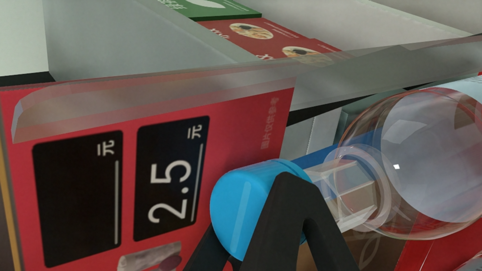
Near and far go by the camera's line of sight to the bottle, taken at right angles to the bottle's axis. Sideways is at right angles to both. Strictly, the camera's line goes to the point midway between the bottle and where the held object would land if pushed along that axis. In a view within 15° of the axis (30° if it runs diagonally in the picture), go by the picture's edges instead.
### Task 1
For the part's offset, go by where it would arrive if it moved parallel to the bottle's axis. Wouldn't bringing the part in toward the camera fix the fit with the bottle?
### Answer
Yes
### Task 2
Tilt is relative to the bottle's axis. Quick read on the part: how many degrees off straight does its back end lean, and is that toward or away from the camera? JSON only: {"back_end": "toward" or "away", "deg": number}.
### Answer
{"back_end": "toward", "deg": 13.0}
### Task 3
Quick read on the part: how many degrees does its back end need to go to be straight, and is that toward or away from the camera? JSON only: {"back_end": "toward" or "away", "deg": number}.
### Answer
{"back_end": "away", "deg": 13.0}
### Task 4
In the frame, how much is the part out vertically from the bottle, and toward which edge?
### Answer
4.2 mm, toward the top edge
